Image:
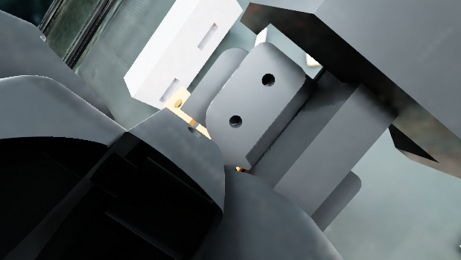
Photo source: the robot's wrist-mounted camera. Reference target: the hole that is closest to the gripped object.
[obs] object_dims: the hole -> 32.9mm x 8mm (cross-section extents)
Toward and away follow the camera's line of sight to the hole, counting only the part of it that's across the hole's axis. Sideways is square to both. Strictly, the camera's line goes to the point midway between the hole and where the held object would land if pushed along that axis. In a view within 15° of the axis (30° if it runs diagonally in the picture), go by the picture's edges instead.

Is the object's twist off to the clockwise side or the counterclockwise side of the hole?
clockwise
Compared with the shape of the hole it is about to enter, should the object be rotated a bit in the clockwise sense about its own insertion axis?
No
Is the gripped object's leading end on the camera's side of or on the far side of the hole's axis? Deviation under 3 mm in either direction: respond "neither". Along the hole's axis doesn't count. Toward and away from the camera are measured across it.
neither
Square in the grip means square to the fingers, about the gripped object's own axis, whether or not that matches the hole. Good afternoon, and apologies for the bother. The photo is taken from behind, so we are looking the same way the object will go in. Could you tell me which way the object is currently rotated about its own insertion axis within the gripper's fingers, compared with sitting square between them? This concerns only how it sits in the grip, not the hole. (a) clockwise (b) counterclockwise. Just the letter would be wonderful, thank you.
a
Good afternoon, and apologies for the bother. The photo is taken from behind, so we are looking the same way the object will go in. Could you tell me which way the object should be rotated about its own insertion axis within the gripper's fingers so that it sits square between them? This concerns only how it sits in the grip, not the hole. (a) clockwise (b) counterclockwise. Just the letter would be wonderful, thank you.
b
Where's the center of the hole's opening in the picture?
(169, 90)
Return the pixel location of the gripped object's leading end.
(174, 96)
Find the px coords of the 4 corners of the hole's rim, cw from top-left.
(175, 77), (180, 80), (164, 103), (158, 100)
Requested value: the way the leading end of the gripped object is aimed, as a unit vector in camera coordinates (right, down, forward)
[-0.50, -0.46, 0.73]
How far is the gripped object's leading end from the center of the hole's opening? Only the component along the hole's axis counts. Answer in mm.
15 mm
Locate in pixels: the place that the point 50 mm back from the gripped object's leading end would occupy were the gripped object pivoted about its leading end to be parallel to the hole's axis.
(194, 121)
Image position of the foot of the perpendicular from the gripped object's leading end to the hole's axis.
(174, 96)
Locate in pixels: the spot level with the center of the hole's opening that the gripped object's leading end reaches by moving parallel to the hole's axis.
(169, 90)
